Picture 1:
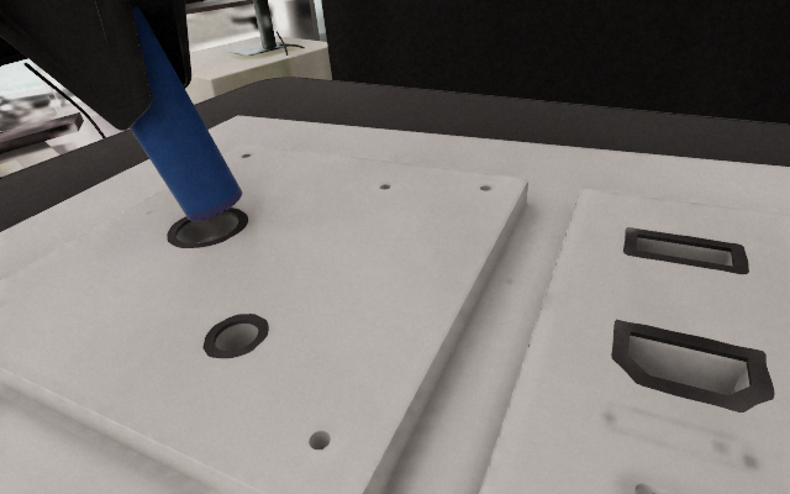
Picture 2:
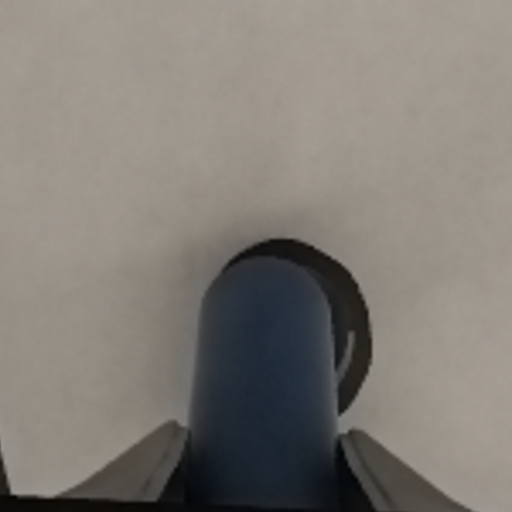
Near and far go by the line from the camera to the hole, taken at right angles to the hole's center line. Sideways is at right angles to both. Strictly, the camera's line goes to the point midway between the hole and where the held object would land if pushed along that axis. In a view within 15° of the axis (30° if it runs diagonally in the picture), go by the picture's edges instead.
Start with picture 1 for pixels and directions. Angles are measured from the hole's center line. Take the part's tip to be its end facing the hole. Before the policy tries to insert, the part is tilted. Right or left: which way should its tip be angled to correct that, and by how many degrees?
Left, 12 degrees
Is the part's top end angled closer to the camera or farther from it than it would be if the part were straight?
It's angled farther from the camera.
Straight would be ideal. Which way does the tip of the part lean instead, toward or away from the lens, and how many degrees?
Toward the lens, 8°
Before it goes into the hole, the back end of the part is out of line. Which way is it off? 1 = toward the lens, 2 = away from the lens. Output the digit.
2
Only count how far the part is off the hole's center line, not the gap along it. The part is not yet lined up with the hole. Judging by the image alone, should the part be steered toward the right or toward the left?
Toward the left
